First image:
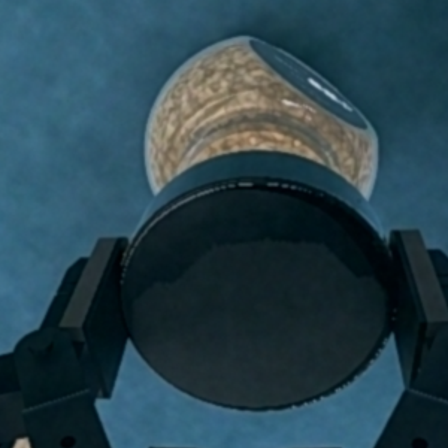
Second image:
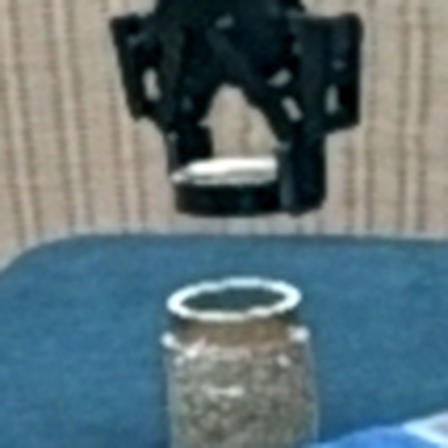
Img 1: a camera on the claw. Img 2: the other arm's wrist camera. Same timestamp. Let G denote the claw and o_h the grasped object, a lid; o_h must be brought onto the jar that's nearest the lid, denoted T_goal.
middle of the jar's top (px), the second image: x=233, y=298
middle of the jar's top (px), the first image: x=257, y=208
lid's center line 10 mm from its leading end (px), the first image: x=258, y=291
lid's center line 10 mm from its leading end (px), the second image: x=243, y=185
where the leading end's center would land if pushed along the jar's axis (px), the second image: x=247, y=296
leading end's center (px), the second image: x=244, y=204
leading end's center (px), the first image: x=259, y=270
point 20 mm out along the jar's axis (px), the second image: x=232, y=263
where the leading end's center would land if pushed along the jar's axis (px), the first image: x=263, y=189
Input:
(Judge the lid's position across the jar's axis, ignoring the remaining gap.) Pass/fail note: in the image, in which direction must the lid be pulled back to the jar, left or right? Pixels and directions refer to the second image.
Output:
Left
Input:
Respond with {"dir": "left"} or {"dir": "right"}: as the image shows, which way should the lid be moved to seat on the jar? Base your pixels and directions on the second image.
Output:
{"dir": "left"}
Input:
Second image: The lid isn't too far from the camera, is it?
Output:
Yes, it is.
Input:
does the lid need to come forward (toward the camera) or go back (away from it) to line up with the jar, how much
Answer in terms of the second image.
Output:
forward, 2.8 mm
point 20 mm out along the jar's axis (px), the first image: x=255, y=235
